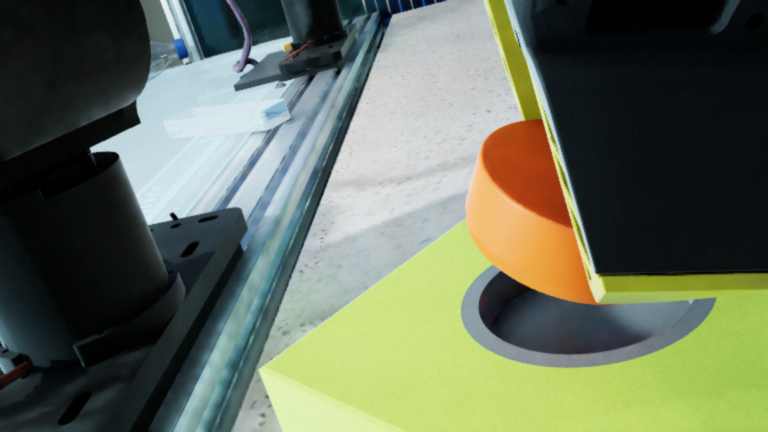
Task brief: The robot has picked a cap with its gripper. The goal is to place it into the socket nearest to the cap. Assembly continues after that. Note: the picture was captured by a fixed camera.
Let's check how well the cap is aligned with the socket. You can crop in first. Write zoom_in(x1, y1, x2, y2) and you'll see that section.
zoom_in(378, 10, 768, 400)
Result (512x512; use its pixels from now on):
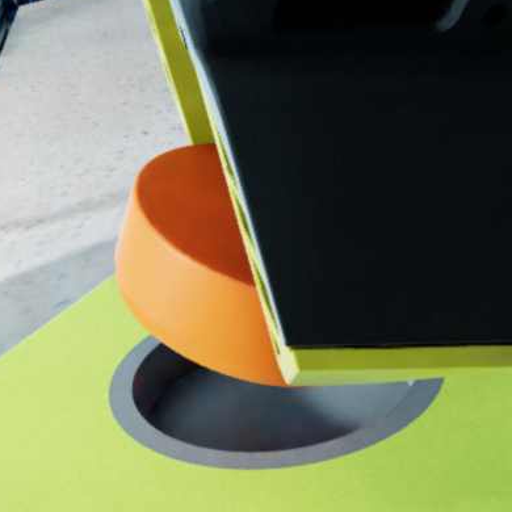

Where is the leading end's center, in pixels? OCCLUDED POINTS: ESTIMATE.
[249, 294]

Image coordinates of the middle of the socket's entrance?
[267, 368]

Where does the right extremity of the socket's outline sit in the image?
[413, 348]

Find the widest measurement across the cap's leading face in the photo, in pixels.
280 px

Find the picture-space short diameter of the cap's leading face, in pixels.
151 px

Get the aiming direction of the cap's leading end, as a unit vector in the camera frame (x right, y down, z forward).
[-0.12, 0.81, 0.58]

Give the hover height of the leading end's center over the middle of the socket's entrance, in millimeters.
16 mm

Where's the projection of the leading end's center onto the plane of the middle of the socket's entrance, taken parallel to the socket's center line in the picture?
[261, 366]

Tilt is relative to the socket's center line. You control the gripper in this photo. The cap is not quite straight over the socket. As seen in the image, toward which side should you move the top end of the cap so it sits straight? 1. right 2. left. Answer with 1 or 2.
2

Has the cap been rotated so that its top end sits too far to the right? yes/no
yes

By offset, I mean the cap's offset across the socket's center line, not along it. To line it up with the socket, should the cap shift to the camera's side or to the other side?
the camera's side

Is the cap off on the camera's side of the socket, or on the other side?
the other side

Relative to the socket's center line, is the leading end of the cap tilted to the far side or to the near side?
far side

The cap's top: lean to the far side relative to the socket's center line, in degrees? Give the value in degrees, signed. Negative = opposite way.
-10.0
